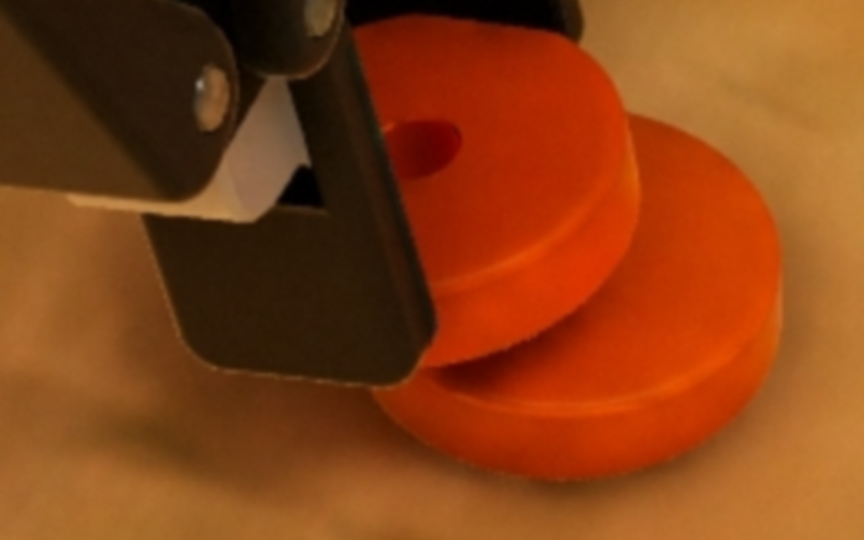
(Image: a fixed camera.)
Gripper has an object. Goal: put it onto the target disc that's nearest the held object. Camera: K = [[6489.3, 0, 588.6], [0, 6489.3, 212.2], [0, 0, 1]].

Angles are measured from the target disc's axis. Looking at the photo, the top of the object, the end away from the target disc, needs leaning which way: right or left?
right
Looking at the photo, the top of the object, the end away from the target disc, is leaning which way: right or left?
left
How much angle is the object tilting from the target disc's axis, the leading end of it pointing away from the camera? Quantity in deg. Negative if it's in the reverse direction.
-3
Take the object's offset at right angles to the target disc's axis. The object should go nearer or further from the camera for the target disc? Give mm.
Further, 1.3 mm.
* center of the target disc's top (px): (563, 252)
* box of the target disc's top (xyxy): [348, 101, 780, 409]
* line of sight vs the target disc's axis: 45 degrees
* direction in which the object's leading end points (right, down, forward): [0.15, 0.73, 0.67]
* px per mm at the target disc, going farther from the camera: 8.2
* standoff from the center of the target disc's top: 5.0 mm
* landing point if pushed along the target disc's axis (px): (434, 266)
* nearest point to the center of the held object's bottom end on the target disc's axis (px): (563, 211)
